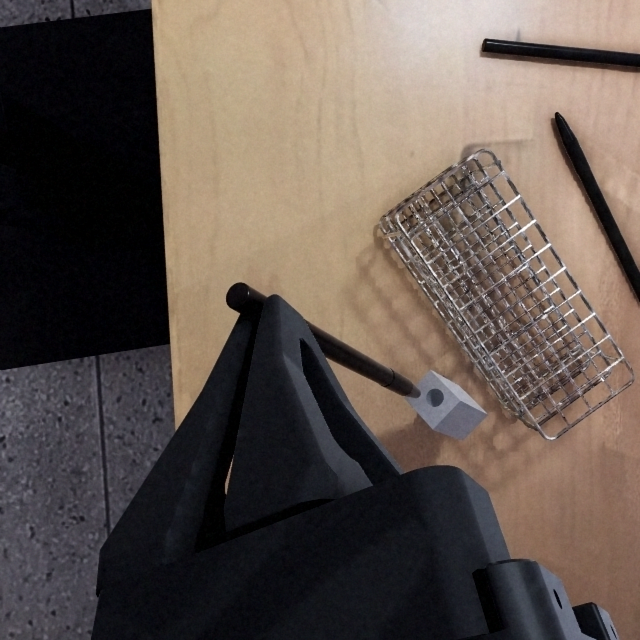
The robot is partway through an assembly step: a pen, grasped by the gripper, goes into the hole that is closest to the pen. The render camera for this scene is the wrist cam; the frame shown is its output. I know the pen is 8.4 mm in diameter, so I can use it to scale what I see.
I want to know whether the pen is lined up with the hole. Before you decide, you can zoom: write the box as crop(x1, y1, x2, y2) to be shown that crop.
crop(370, 350, 480, 460)
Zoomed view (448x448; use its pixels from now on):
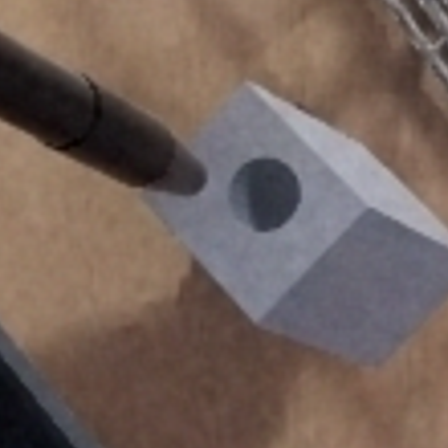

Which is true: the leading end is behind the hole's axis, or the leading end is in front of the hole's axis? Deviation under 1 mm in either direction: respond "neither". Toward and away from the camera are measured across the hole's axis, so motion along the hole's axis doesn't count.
In front

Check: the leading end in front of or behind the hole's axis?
In front

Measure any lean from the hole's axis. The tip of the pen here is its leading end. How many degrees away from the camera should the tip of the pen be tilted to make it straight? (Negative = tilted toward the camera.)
-4°

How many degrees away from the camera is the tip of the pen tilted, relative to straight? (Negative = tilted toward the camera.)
4°
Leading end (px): (200, 183)
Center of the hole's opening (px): (264, 194)
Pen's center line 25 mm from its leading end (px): (122, 140)
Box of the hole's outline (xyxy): [228, 156, 300, 231]
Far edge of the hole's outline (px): (231, 179)
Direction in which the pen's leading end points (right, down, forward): [0.48, 0.29, 0.83]
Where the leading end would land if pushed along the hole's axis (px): (291, 225)
